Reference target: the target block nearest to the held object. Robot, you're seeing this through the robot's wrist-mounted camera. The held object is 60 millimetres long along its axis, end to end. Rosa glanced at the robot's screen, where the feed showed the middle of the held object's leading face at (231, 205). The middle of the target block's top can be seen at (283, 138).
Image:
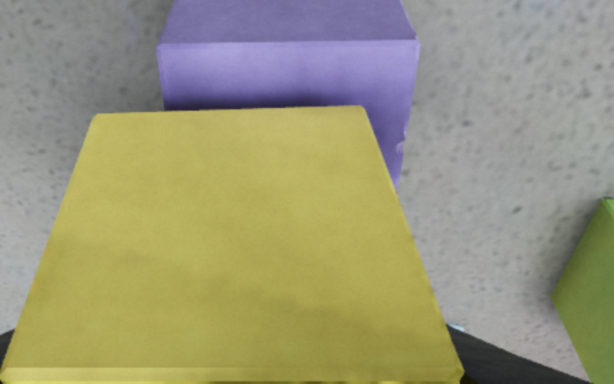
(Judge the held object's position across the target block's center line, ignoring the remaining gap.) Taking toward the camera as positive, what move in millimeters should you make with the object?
14 mm
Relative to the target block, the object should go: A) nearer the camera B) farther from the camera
A
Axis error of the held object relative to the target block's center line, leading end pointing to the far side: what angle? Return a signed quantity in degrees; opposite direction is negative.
1
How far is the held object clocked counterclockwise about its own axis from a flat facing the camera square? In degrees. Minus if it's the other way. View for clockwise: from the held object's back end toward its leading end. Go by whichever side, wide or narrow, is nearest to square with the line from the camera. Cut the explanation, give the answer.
2
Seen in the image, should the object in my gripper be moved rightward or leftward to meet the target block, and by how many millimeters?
Rightward, 11 mm
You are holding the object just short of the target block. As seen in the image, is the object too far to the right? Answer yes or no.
No
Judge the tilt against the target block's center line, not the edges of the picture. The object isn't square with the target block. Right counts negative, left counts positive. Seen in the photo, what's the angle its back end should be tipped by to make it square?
4°
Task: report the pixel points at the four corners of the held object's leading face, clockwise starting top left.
(93, 111), (364, 102), (344, 282), (128, 284)
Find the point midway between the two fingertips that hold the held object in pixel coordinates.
(232, 303)
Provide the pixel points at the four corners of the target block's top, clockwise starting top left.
(153, 44), (423, 40), (394, 219), (177, 213)
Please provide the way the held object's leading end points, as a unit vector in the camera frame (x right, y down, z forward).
[0.04, -0.54, 0.84]
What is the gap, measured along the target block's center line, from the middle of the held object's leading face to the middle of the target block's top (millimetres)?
9
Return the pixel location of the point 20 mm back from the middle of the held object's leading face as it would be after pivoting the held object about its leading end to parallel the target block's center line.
(224, 273)
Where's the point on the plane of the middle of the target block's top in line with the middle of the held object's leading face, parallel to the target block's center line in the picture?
(233, 180)
